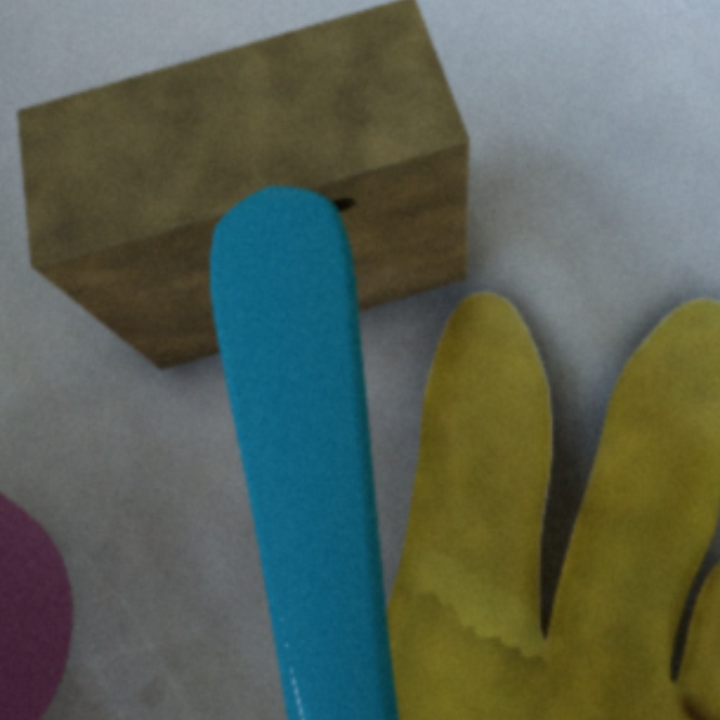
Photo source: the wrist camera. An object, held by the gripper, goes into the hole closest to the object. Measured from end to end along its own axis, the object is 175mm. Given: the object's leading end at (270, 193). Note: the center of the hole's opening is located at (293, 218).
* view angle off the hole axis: 68°
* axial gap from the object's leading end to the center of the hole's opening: 1.7 mm
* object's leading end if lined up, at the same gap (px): (295, 226)
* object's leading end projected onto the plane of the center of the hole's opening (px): (268, 185)
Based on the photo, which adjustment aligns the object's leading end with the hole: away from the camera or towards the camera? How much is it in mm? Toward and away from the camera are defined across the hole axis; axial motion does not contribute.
17.3 mm away
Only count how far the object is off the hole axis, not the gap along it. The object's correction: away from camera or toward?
Away from the camera.
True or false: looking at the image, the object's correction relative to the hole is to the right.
True
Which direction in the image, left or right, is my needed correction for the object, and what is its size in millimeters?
Right, 2.9 mm
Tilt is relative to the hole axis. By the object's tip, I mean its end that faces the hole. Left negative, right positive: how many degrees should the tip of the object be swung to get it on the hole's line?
-5°
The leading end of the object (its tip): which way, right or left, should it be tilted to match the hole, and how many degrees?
Left, 5°
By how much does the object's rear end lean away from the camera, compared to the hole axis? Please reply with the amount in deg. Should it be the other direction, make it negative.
-14
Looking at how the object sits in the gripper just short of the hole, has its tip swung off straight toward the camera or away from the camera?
Its tip has swung 14° away from the camera.
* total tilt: 14°
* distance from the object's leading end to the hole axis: 17.5 mm
